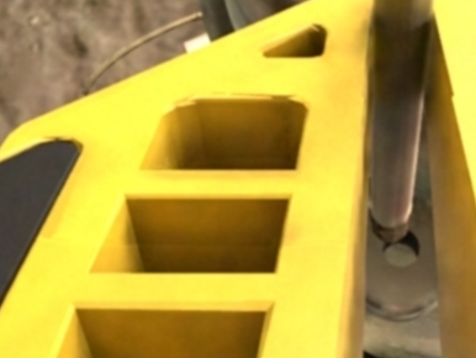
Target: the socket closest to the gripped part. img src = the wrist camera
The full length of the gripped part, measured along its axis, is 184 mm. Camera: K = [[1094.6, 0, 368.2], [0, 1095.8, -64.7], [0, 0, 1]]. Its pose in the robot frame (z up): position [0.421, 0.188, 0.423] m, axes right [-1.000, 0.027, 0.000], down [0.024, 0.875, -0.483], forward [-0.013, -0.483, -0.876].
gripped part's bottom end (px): (389,224)
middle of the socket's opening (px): (401,247)
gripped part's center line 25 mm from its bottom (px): (393,162)
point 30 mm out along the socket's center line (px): (406,195)
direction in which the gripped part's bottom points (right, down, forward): [0.00, 0.52, 0.85]
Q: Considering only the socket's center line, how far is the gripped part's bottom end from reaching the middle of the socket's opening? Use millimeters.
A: Can't tell exactly from nearly end-on: roughly 17 to 36 mm. A side view would help.
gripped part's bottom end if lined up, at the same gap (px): (405,209)
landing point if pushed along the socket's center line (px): (387,261)
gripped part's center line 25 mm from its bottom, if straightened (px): (393,172)
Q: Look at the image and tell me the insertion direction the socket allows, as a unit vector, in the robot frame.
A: [0.00, 0.00, -1.00]
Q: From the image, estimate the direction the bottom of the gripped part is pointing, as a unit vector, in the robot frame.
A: [0.00, 0.05, -1.00]
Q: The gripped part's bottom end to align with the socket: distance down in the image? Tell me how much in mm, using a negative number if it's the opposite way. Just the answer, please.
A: -2.1
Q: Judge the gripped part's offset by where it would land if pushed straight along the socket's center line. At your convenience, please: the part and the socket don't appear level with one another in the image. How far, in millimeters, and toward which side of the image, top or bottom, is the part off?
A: Toward the bottom, 2.1 mm
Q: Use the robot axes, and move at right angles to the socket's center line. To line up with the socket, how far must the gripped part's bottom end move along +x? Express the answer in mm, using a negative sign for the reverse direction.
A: -2.3
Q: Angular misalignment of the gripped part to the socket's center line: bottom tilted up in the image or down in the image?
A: down
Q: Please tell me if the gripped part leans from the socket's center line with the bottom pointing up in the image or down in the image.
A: down
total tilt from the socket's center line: 3°
